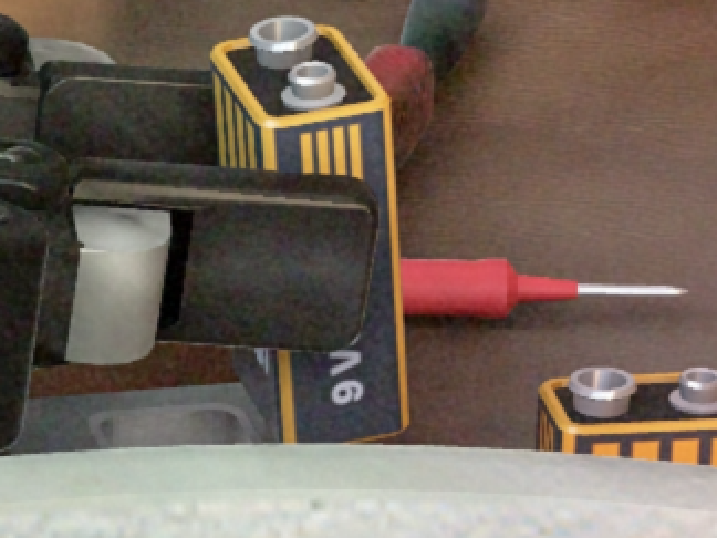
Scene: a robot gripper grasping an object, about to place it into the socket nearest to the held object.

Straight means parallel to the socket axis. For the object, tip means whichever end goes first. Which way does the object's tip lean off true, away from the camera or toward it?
Away
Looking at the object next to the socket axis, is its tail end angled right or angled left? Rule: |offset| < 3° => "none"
Left
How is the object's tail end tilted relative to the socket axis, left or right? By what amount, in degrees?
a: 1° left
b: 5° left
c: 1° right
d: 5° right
b
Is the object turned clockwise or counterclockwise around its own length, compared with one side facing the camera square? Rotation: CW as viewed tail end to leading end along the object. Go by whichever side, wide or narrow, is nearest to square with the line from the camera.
Counterclockwise
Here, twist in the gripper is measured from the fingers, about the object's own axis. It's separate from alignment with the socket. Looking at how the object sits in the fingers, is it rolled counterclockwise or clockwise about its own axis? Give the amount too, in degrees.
Counterclockwise, 7°
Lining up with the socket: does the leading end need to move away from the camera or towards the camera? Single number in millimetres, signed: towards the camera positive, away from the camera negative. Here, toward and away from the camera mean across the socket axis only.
1.1
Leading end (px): (321, 399)
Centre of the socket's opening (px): (187, 454)
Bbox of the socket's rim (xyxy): [95, 407, 282, 503]
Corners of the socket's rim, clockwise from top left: (95, 418), (230, 407), (282, 492), (141, 503)
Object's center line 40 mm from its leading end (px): (301, 109)
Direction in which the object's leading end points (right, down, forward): [0.07, 0.88, 0.46]
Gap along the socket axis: 7.5 mm
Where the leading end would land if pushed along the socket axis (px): (319, 454)
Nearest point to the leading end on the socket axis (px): (188, 400)
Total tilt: 7°
